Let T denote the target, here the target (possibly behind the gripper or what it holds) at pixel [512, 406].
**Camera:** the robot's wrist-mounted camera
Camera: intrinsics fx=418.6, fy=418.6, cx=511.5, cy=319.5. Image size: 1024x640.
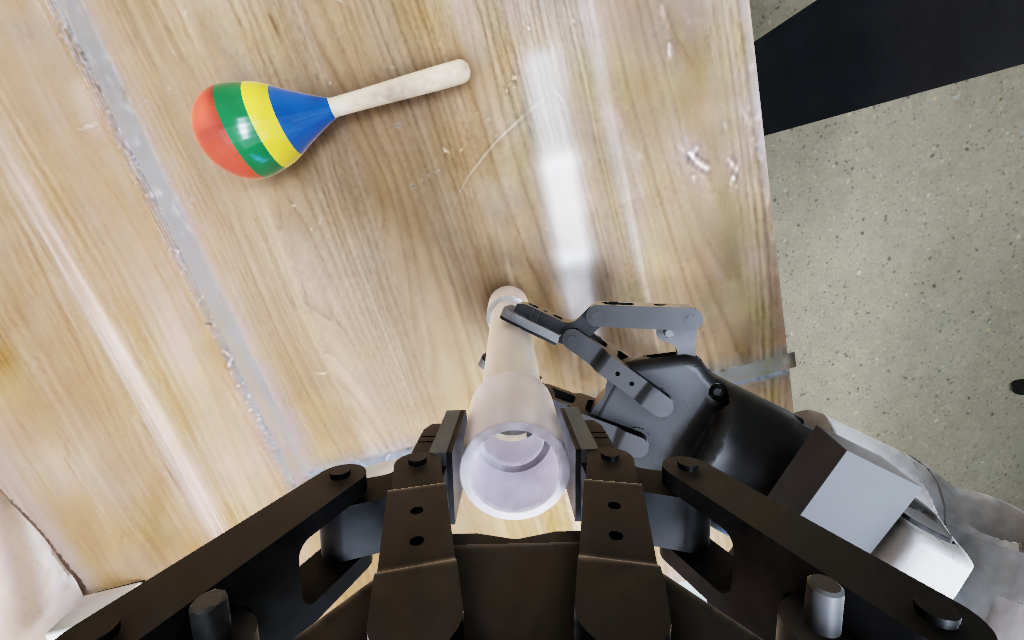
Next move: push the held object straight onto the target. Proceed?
Yes. It's lined up and straight, so slide it straight on.
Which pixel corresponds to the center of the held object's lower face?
(511, 409)
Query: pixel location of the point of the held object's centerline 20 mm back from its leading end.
(513, 434)
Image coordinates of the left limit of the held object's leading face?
(470, 411)
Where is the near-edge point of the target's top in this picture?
(511, 376)
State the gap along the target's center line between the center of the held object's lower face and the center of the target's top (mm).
2.3
